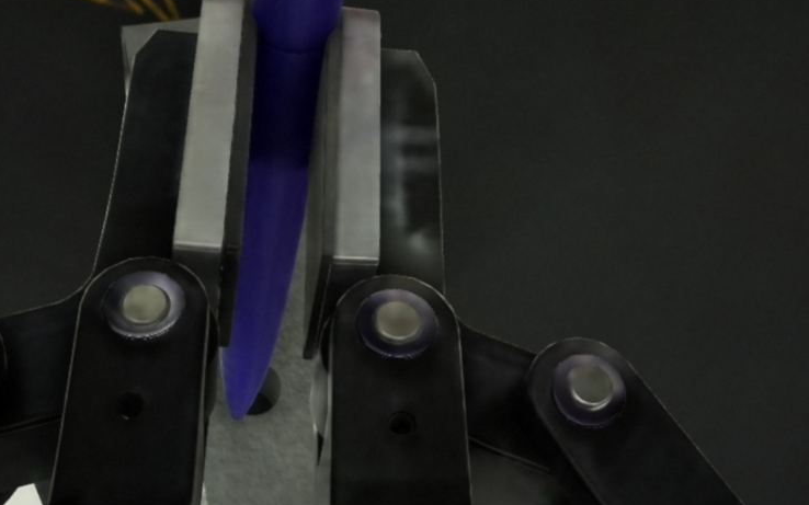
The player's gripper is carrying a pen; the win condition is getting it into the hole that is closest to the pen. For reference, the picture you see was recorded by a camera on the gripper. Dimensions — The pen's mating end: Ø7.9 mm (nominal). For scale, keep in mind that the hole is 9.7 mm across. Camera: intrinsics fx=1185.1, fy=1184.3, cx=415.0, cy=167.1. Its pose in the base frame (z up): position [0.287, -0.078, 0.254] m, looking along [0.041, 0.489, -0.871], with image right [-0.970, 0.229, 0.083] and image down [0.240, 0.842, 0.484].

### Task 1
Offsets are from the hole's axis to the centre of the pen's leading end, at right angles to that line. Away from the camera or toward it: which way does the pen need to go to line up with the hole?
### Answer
away
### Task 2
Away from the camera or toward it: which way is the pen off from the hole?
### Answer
toward
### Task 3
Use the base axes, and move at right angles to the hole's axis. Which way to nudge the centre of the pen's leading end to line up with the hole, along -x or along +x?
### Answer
-x
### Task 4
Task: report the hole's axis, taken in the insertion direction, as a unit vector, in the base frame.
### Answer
[0.31, 0.78, -0.55]
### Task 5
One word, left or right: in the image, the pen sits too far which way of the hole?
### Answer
left
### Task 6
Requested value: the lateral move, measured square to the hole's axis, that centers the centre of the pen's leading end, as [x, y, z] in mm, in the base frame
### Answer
[-3.3, -2.0, -4.7]
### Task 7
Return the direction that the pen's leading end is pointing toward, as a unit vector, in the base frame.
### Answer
[0.37, 0.87, -0.32]
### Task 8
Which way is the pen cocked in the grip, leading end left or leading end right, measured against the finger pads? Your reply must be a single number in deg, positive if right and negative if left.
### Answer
-1
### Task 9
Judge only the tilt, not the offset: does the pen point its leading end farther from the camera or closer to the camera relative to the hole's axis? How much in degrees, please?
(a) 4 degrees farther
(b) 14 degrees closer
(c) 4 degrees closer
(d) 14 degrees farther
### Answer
b
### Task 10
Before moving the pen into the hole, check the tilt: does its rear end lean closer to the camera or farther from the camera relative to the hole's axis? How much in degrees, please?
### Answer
farther, 14 degrees
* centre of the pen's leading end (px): (237, 413)
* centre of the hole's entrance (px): (252, 387)
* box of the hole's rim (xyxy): [224, 361, 280, 415]
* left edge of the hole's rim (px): (224, 383)
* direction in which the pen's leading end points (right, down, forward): [-0.18, 0.67, 0.72]
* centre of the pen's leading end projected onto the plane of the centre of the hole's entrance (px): (236, 418)
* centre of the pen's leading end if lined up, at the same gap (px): (253, 382)
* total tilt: 14 degrees
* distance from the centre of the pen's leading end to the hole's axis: 6.1 mm
